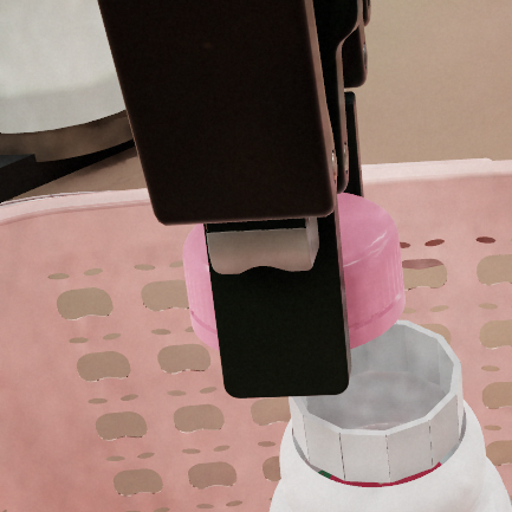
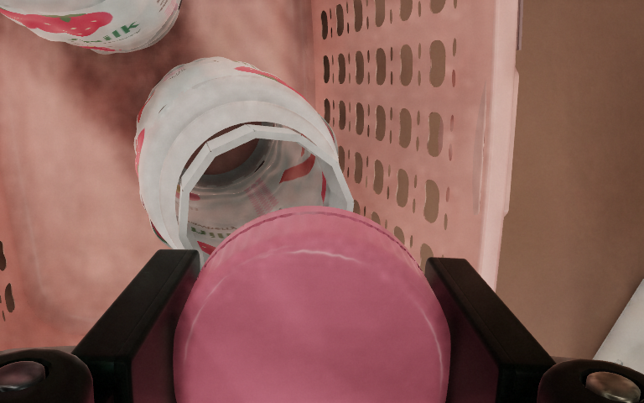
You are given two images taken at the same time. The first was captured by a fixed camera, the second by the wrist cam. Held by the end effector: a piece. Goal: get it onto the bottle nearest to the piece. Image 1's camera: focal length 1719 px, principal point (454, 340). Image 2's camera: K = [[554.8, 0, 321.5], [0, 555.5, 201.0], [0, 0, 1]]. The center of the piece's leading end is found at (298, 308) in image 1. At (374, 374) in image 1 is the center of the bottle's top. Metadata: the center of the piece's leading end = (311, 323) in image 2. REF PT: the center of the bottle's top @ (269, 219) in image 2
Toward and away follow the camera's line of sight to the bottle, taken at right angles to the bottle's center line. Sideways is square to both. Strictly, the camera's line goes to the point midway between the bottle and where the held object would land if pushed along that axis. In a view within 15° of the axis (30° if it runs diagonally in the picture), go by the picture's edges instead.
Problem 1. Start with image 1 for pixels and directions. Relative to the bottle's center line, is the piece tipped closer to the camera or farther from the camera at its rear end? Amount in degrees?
farther, 12°
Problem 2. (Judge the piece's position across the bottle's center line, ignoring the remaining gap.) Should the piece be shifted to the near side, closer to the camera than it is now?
No
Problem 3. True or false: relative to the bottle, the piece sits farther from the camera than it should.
False
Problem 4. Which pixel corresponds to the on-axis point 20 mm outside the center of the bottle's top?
(365, 295)
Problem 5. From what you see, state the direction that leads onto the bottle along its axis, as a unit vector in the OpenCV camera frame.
[0.05, 0.76, 0.65]
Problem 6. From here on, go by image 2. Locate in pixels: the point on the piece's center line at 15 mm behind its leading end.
(313, 372)
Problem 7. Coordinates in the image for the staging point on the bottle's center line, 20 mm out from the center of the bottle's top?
(288, 251)
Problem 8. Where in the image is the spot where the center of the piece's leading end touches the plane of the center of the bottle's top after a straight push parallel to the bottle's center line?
(288, 279)
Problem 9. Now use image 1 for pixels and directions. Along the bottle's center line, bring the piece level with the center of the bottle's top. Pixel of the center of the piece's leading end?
(309, 389)
